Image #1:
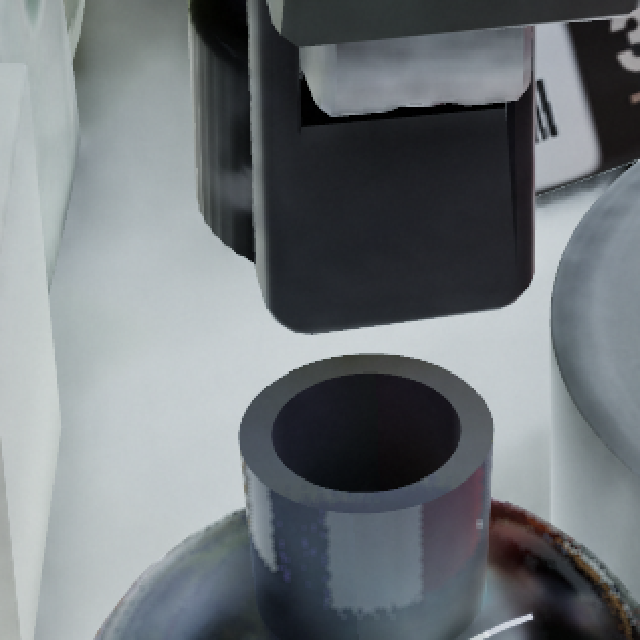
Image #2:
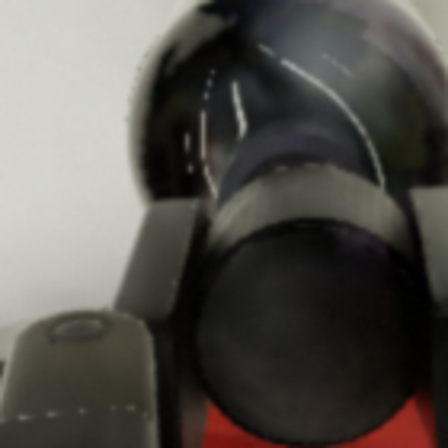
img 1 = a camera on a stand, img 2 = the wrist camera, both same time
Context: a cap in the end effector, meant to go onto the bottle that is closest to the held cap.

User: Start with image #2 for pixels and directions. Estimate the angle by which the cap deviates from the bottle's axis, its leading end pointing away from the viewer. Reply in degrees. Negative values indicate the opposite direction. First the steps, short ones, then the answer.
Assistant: Leading end at (310, 270)
20 mm back along its center line: (312, 334)
If it were straight, that would be at (312, 337)
The difference has a component of 2.2 px toward the viewer
At about 8.91 px/mm, that's 2.2 / 8.91 = 0.2 mm
Its tail end leans asin(0.2 / 20) = 1° that way, so its leading end points away from the viewer
Answer: +1
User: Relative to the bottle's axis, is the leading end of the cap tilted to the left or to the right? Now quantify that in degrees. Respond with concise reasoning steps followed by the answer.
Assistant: Leading end at (310, 270)
20 mm back along its center line: (312, 334)
If it were straight, that would be at (312, 337)
The difference has a component of 0.4 px to the right
At about 9.4 px/mm, that's 0.4 / 9.4 = 0.0 mm
Its tail end leans asin(0.0 / 20) = 0° that way
Answer: 0°
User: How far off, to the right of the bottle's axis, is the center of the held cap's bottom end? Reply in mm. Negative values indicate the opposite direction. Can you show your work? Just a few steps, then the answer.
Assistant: Leading end at (310, 270), bottle at (294, 207)
Gap along the axis ≈ 24.5 mm
Pushed straight on, it lands at (308, 208)
Its miss has a component of 13.9 px to the right
Scale that way ≈ 7.03 px/mm
Offset = 13.9 / 7.03 = 2.0 mm
Answer: +2.0
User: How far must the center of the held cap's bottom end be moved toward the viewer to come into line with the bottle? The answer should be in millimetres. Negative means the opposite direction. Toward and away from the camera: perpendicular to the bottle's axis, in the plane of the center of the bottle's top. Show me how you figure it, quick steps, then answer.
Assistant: Image #2: leading end at (310, 270), bottle at (294, 207)
Image #1: leading end at (356, 189), bottle at (366, 431)
Let g be the gap along the axis, d the offset away from image #2's camera, and s the offset to the right in image #2
s ≈ 2.0 mm
In image #2 it looks 7.5 mm out along the axis: 0.3 g + 0.95 d - 0.02 s = 7.5
In image #1 it looks 20.4 mm out along the axis: 0.78 g + 0.08 d + 0.62 s = 20.4
Solving: g = 24.5 mm, d = 0.2 mm
Answer: +0.2
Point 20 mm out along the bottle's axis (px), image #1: (358, 246)
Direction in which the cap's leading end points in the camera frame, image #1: [-0.03, 0.79, 0.61]
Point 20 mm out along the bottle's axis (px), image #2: (294, 256)
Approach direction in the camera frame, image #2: [-0.03, -0.16, 0.99]
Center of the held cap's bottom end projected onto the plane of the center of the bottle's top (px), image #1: (364, 417)
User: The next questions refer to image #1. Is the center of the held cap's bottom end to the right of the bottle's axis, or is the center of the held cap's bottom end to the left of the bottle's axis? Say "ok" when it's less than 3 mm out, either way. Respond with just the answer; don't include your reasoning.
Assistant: ok
